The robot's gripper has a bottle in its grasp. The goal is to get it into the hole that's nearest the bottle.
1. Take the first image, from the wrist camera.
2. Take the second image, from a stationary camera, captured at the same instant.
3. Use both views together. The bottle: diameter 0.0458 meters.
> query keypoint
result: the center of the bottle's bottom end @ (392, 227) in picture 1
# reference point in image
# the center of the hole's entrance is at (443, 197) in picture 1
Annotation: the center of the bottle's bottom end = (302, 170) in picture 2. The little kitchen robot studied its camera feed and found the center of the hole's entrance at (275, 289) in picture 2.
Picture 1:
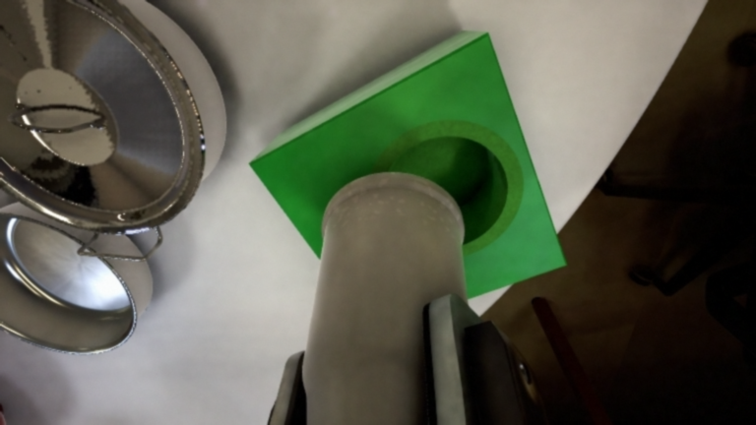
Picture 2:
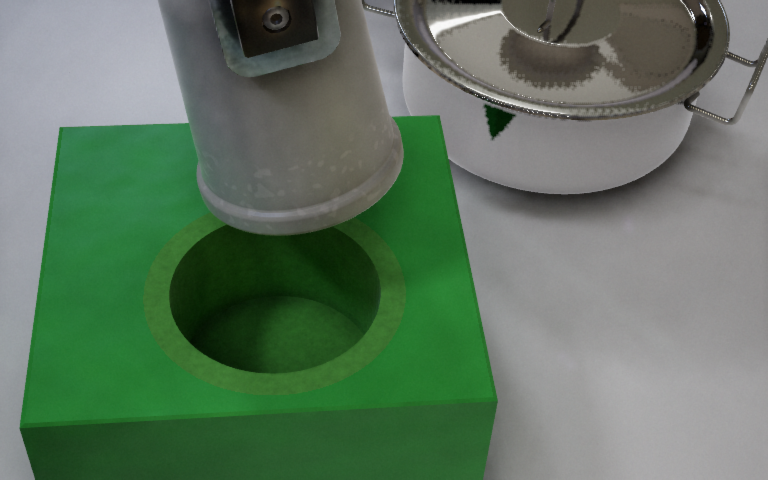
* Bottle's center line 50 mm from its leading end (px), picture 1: (387, 382)
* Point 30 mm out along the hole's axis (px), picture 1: (456, 241)
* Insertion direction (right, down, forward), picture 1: [0.04, -0.48, 0.88]
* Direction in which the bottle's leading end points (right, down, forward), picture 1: [0.05, -0.66, 0.75]
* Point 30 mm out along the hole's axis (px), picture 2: (272, 192)
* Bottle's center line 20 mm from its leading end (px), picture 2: (283, 95)
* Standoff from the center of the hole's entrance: 19 mm
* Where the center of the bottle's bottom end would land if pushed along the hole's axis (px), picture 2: (302, 230)
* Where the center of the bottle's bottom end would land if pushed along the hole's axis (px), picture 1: (392, 201)
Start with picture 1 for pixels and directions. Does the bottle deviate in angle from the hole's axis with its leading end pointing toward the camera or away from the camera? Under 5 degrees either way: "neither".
Toward
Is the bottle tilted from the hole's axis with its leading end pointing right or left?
Right
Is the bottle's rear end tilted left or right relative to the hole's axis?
Left
